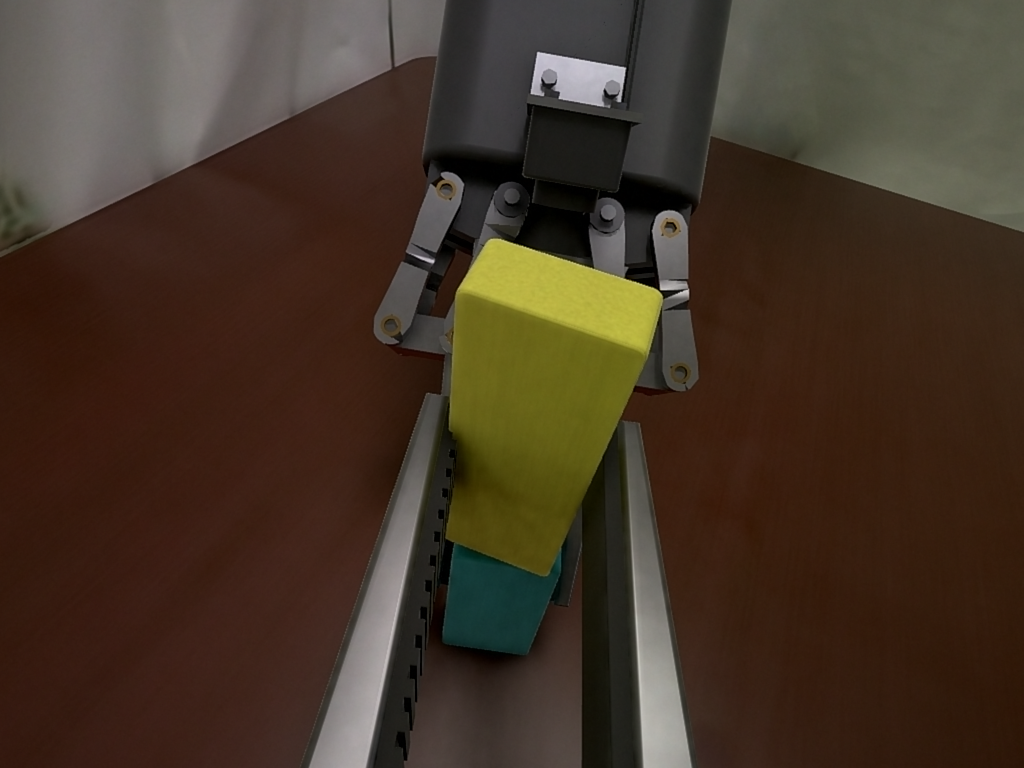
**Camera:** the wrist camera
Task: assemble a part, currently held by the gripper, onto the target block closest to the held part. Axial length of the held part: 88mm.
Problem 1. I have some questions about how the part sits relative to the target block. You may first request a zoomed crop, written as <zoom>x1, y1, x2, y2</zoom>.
<zoom>290, 110, 840, 660</zoom>
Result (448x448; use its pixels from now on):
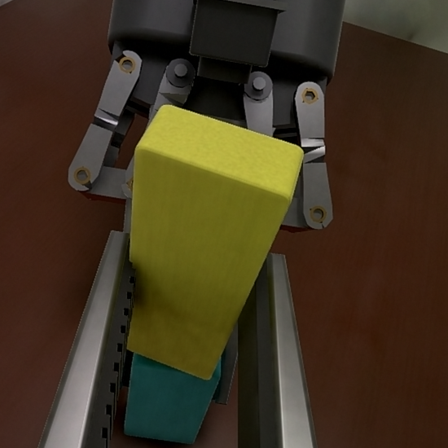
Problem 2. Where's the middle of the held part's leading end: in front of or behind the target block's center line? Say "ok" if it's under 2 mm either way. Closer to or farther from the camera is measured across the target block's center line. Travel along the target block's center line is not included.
ok
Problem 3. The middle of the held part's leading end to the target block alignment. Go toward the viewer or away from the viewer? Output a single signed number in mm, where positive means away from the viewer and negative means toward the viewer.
+0.4
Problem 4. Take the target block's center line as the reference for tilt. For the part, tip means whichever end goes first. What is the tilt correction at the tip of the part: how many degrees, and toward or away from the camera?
6° toward the camera
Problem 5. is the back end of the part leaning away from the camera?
no
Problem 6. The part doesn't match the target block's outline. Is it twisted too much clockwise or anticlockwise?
clockwise
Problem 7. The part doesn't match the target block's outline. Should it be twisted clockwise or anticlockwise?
anticlockwise
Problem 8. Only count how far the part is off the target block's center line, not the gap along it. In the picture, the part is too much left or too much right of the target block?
Too much left
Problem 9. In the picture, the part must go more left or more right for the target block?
More right
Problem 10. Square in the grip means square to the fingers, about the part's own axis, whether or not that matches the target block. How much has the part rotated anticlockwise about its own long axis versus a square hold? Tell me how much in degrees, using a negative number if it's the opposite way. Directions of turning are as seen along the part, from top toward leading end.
-14
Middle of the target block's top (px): [178, 350]
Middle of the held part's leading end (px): [173, 346]
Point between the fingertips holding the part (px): [192, 273]
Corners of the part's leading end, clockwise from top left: [140, 314], [220, 344], [208, 382], [124, 349]
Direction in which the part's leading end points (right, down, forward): [-0.11, 0.60, 0.79]
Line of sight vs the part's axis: 24°
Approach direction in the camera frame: [-0.13, 0.68, 0.72]
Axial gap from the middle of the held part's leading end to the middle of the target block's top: 1.9 mm
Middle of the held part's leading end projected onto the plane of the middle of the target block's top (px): [172, 349]
